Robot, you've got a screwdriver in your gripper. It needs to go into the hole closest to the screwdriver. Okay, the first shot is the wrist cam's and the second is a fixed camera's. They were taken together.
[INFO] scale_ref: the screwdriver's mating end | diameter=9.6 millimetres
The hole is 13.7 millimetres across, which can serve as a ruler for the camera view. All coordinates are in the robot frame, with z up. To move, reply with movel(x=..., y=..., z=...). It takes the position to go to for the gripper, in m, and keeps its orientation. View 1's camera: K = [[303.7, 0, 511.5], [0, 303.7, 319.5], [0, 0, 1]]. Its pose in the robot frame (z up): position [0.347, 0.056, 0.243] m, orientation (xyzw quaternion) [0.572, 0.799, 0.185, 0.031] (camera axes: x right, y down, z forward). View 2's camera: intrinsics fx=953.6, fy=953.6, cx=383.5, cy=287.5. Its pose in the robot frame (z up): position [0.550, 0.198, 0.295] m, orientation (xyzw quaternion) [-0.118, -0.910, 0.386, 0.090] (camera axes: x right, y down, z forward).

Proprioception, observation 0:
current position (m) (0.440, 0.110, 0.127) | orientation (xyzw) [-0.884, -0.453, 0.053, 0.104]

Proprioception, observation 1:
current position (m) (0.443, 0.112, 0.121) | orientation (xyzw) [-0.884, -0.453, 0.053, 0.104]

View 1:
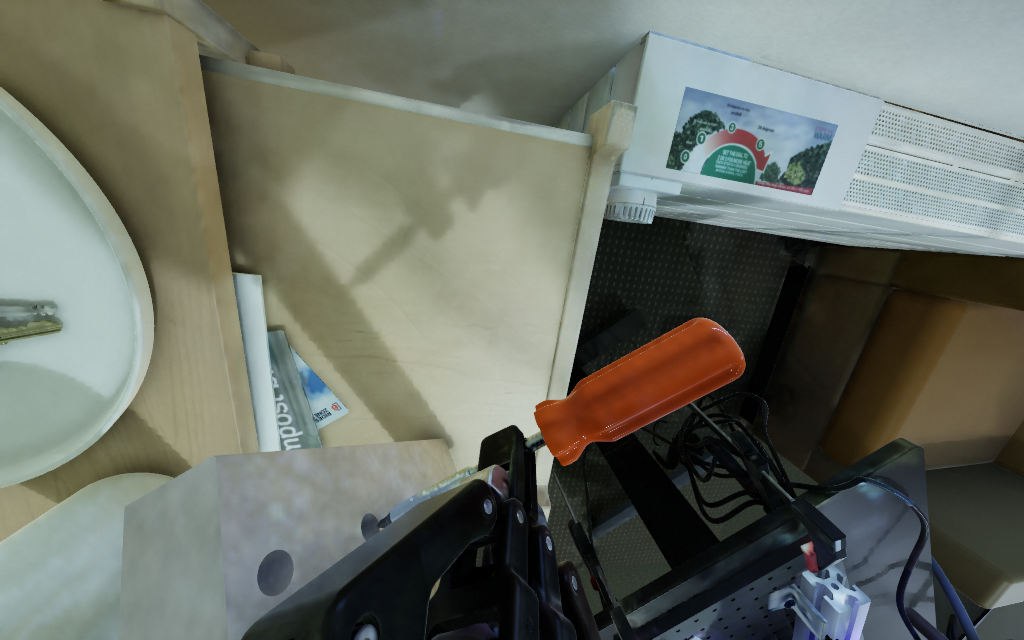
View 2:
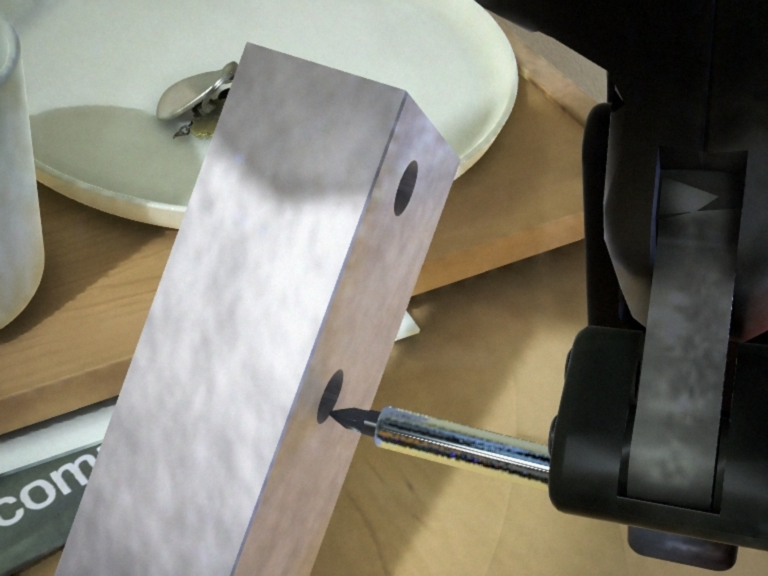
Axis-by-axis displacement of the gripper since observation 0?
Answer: (0.003, 0.002, -0.006)
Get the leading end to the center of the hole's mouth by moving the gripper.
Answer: movel(x=0.442, y=0.109, z=0.123)
